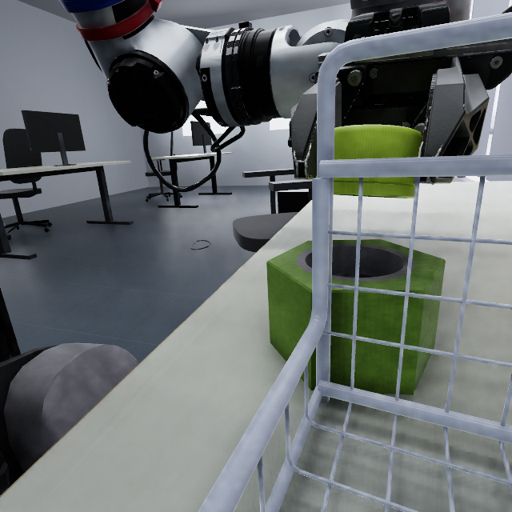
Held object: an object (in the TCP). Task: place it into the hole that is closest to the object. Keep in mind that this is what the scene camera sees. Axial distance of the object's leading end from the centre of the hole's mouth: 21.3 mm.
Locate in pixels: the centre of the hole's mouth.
(353, 259)
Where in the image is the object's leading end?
(363, 195)
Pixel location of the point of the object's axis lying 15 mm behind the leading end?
(368, 145)
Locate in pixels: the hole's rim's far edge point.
(353, 246)
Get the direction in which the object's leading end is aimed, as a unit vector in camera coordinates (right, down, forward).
[-0.06, 0.98, 0.18]
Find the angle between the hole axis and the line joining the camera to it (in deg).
71 degrees
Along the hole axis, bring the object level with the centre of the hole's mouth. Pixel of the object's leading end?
(360, 261)
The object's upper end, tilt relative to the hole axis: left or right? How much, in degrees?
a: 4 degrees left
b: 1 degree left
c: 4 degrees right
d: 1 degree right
c
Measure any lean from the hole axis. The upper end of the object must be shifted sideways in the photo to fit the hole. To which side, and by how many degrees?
Left, 4°
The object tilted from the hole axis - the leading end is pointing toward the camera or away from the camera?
Toward
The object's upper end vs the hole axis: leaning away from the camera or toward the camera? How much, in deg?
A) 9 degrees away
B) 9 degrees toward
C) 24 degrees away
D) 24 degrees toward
A
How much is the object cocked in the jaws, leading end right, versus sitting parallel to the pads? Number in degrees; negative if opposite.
0
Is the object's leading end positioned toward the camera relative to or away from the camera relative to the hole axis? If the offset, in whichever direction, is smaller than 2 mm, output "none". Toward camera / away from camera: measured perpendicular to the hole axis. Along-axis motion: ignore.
none
